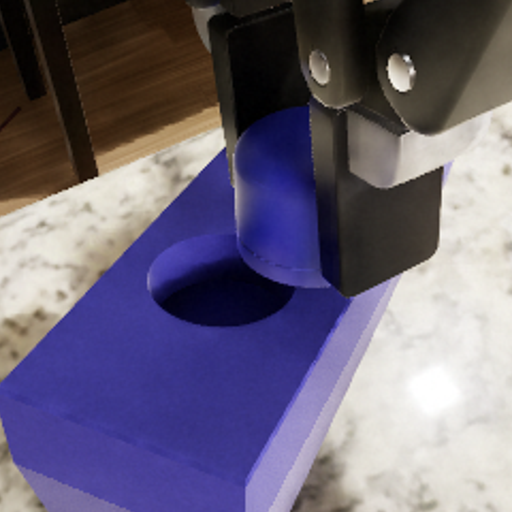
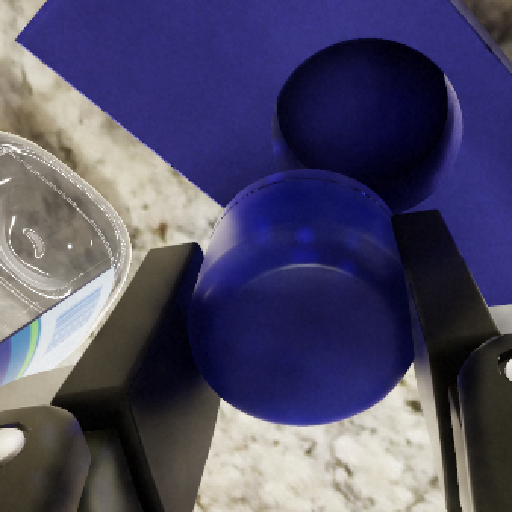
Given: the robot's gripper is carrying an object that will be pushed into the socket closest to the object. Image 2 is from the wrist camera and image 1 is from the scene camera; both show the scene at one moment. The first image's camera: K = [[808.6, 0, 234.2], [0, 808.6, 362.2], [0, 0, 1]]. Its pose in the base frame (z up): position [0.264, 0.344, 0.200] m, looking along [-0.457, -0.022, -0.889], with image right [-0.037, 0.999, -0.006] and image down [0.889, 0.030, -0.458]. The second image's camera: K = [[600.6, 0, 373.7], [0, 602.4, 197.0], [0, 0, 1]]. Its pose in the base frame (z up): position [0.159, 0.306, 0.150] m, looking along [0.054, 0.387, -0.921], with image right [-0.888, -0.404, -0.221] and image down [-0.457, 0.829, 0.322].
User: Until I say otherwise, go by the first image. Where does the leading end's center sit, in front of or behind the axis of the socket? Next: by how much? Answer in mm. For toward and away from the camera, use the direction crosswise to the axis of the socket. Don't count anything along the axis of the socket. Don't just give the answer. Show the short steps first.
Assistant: The first image: leading end at (314, 239), socket at (222, 277)
The second image: leading end at (308, 258), socket at (367, 135)
Let g be the gap along the axis, d the offset away from the first image's camera, and s the offset to the right in the first image
s ≈ 18.5 mm
In the first image it looks 7.4 mm out along the axis: 0.78 g + 0.62 d - 0.04 s = 7.4
In the second image it looks -12.5 mm across the axis (right is positive): 0.83 d - 0.55 s = -12.5
Solving: g = 12.7 mm, d = -2.8 mm
Answer: 2.8 mm in front
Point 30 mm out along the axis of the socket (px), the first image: (221, 150)
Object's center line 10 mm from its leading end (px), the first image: (314, 196)
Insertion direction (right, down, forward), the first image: [-0.01, 0.71, 0.70]
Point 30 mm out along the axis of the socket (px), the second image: (382, 223)
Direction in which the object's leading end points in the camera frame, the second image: [-0.09, -0.39, 0.92]
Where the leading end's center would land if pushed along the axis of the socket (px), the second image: (310, 220)
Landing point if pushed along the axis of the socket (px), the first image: (309, 288)
